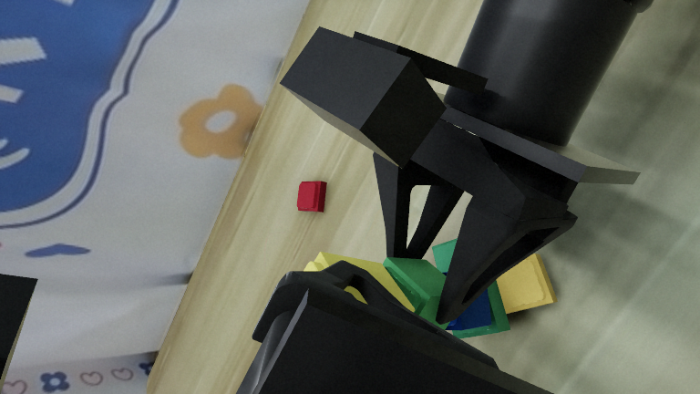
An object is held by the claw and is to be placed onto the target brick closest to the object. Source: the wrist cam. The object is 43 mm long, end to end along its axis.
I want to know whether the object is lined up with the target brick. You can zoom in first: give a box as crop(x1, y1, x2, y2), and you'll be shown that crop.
crop(330, 220, 470, 360)
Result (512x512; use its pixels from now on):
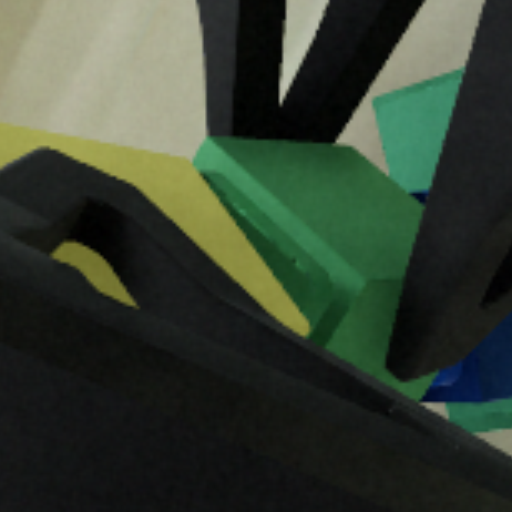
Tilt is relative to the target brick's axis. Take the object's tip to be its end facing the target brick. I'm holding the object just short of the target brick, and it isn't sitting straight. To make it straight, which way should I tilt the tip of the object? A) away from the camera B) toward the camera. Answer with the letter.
A
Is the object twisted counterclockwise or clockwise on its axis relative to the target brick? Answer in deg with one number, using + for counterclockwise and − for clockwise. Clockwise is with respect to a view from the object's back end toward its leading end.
-5
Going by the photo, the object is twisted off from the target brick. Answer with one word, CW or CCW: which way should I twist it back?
CCW
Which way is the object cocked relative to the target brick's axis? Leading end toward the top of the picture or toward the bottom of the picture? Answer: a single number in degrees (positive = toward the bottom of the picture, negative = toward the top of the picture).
7
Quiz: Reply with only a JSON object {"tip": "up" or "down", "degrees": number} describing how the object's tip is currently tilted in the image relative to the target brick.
{"tip": "down", "degrees": 7}
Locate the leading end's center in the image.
(185,327)
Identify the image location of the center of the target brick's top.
(203,299)
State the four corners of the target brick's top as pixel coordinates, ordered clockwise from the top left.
(187,158), (321,285), (220,449), (99,312)
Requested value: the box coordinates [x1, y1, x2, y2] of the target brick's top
[99, 158, 321, 449]
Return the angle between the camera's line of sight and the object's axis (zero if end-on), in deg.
46
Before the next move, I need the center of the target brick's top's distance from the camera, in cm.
20.4 cm
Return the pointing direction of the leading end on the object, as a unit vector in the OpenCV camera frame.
[0.76, 0.24, 0.60]
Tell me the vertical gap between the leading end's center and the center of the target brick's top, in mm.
4
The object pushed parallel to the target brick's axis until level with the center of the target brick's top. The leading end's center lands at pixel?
(202,325)
